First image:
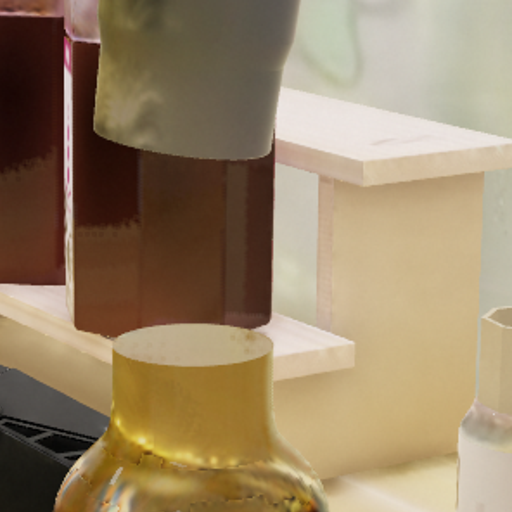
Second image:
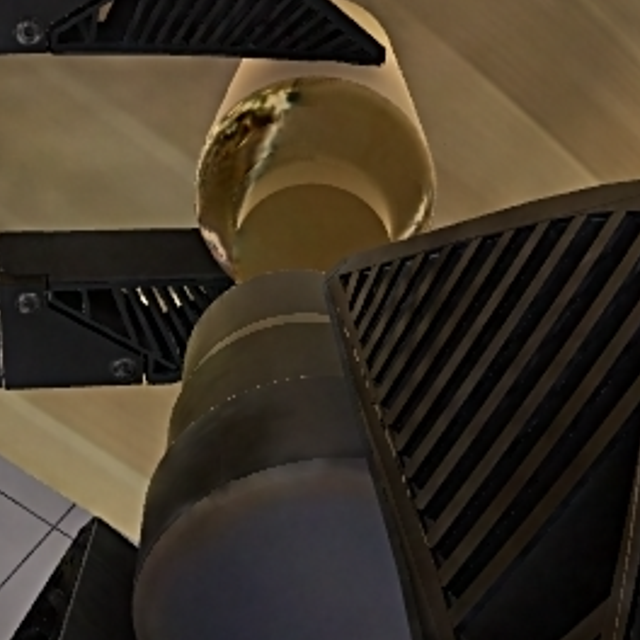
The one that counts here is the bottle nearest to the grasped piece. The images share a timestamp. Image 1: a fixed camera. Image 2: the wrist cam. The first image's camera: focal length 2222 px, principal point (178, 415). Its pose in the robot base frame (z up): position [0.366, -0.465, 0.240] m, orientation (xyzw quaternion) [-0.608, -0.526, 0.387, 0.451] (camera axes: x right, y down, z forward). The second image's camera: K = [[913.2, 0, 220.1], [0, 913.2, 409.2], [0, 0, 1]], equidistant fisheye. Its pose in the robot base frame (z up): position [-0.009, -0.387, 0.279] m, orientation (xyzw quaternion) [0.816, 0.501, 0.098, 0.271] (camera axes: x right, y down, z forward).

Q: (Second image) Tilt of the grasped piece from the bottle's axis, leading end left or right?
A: Left
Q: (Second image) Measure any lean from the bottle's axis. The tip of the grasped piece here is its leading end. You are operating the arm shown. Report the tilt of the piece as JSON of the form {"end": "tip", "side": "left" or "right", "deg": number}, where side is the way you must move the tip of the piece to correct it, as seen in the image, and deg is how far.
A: {"end": "tip", "side": "right", "deg": 6.7}
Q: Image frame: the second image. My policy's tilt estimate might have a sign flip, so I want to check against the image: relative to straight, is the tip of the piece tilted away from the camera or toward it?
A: The tip is tilted away from the camera.
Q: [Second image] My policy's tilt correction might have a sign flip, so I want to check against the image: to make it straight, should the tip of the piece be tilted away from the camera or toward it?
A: The tip should be tilted toward the camera.
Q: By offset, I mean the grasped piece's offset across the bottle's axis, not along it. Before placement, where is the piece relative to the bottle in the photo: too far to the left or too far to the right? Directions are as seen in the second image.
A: It's too far to the left.
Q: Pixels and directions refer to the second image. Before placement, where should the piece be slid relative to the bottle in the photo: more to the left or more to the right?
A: It should be slid more to the right.
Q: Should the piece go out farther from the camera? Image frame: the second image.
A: No
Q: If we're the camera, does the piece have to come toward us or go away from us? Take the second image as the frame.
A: toward us
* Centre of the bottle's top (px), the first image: (193, 344)
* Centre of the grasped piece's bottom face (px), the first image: (181, 140)
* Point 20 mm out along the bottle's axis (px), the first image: (194, 216)
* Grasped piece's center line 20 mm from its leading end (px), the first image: (199, 6)
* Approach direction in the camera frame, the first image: [0.00, 0.96, 0.29]
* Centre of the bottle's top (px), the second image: (312, 260)
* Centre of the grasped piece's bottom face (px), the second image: (292, 367)
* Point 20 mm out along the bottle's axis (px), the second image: (309, 319)
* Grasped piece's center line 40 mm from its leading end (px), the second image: (324, 582)
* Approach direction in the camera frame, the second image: [0.11, -0.54, 0.83]
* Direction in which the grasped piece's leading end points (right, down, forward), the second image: [-0.01, -0.51, 0.86]
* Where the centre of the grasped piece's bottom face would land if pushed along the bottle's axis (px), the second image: (300, 264)
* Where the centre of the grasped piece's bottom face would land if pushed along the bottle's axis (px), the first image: (180, 344)
